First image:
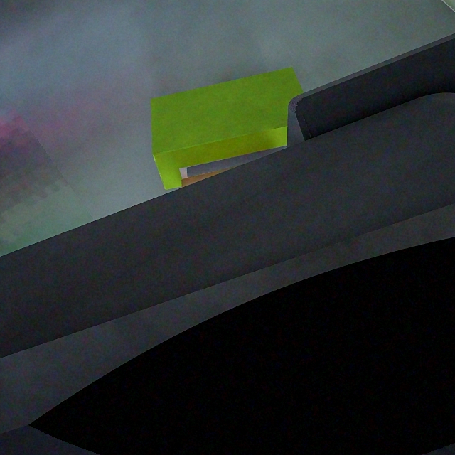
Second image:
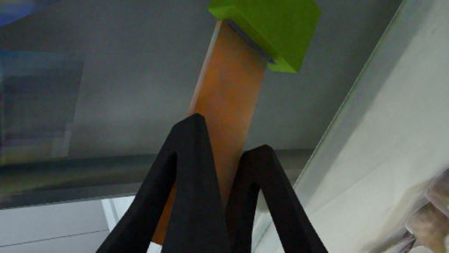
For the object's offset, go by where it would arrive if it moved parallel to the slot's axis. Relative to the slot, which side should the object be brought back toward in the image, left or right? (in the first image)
Right
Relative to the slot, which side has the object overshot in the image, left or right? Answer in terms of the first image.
Left
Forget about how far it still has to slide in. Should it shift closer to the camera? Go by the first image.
Yes
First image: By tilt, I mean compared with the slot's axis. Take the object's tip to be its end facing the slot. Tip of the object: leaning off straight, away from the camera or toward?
Away
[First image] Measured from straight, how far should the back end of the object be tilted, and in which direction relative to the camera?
8°, away from the camera
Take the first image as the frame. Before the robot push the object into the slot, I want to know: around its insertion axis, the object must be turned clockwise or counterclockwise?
Clockwise
